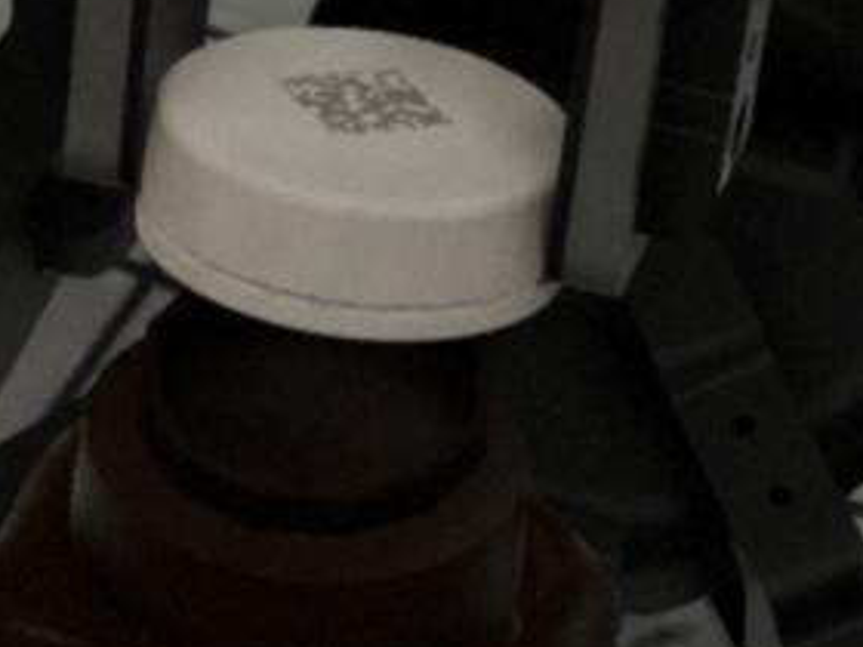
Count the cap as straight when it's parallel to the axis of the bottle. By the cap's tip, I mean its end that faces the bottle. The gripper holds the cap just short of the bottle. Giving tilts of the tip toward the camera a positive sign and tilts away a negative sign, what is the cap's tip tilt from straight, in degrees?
+17°

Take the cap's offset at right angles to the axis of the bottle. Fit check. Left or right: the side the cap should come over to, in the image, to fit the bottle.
Left

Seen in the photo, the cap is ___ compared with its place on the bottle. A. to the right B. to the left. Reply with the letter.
A

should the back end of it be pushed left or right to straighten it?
left

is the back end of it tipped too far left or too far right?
right

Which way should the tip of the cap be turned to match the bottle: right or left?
Right

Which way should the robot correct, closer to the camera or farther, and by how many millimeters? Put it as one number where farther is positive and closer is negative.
+2 mm

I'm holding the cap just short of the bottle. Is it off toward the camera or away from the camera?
It's off toward the camera.

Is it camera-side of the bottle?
Yes.
